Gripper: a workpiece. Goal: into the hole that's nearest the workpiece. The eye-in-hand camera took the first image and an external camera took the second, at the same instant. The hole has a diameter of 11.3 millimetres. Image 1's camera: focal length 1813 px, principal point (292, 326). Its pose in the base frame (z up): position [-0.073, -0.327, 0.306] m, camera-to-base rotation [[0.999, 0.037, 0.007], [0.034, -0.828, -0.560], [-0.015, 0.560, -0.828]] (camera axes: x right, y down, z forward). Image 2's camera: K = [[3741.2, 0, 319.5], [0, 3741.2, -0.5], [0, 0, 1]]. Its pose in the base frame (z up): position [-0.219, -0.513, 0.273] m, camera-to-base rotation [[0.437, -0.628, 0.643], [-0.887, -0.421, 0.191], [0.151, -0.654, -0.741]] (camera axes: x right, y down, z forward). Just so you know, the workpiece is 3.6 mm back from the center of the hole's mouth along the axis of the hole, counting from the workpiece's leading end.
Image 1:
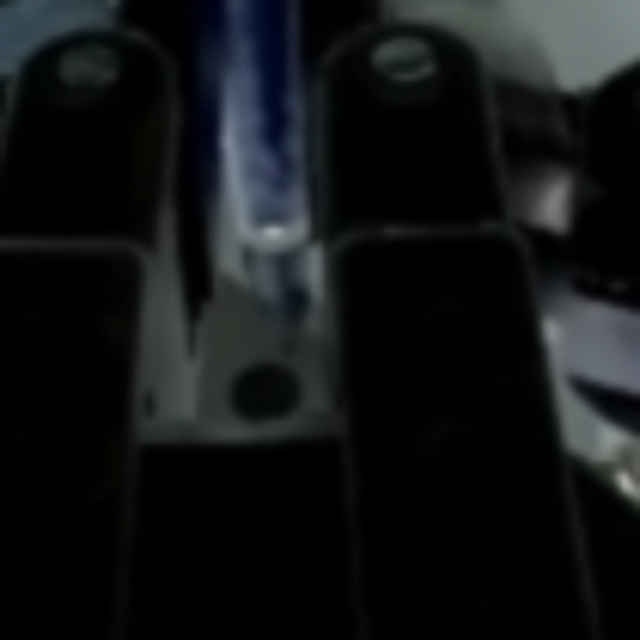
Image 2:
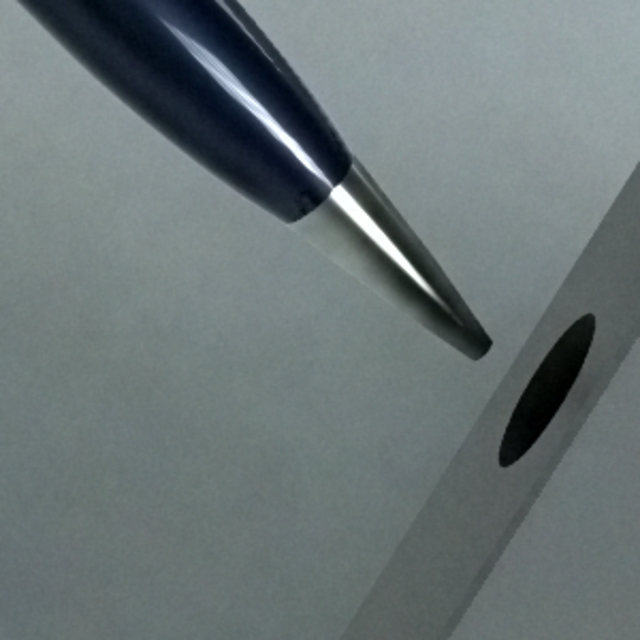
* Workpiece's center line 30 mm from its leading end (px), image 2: (166, 38)
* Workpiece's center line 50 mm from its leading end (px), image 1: (277, 203)
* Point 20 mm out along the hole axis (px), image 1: (251, 309)
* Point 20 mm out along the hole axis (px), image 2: (281, 229)

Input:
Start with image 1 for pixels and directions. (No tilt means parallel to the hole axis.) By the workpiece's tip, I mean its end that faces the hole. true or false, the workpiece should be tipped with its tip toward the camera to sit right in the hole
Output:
true

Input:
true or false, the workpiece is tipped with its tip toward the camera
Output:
false
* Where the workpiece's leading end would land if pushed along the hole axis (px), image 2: (528, 378)
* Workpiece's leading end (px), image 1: (288, 351)
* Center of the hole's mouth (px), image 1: (265, 393)
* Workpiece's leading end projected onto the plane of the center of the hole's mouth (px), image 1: (290, 365)
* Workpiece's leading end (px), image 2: (482, 350)

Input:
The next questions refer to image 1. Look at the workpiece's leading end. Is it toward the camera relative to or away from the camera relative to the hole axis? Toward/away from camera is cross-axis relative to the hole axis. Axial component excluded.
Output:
Away

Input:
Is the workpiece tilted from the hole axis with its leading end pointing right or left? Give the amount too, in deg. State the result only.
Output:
Left, 1°
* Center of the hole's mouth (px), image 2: (546, 390)
